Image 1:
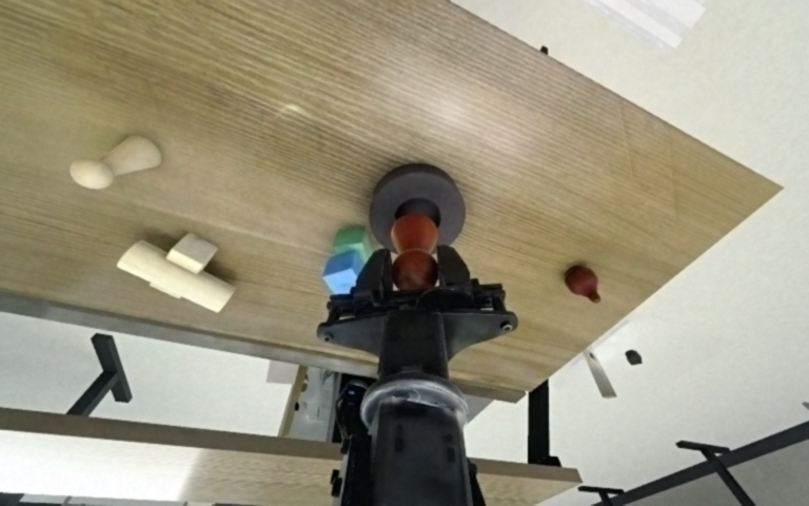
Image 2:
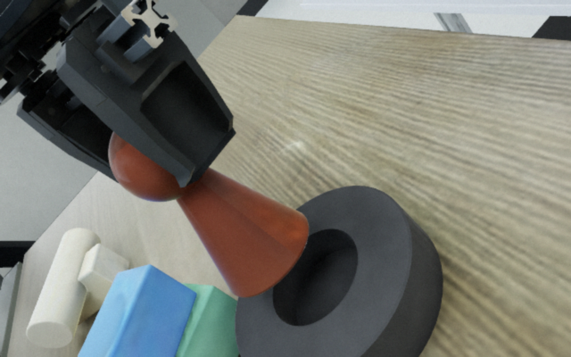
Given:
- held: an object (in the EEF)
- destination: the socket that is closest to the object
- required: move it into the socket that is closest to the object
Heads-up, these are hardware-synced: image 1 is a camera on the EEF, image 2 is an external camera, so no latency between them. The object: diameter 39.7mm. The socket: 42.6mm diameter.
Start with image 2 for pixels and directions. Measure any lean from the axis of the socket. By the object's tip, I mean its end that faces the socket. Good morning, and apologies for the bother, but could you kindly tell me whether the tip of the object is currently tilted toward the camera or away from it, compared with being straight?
Toward
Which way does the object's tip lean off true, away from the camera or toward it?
Toward
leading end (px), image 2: (269, 254)
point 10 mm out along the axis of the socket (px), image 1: (418, 225)
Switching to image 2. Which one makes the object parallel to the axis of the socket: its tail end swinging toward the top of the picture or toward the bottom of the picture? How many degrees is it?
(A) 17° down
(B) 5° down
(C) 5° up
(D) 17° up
B
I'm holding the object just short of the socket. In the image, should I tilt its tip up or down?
Up
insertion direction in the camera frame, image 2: [0.64, 0.58, 0.50]
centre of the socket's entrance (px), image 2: (313, 274)
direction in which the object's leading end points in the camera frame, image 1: [0.02, -0.51, 0.86]
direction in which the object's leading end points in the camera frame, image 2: [0.63, 0.66, 0.42]
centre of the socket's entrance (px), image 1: (417, 219)
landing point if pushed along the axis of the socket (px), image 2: (303, 279)
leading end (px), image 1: (414, 234)
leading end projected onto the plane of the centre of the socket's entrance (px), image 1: (412, 222)
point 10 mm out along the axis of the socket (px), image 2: (297, 262)
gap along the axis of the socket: 2.1 cm
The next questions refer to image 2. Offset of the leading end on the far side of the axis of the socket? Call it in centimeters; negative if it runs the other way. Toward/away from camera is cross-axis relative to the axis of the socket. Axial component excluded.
0.3
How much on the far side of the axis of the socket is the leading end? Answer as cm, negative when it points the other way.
0.3
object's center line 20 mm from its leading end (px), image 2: (234, 221)
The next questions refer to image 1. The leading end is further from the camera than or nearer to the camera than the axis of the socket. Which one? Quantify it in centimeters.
0.2 cm further
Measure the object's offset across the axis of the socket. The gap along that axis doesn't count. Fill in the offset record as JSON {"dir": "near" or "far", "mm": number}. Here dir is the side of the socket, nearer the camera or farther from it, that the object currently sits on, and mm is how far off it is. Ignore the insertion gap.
{"dir": "far", "mm": 2}
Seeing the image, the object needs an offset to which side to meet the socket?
The right
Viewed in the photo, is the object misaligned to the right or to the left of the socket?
Left
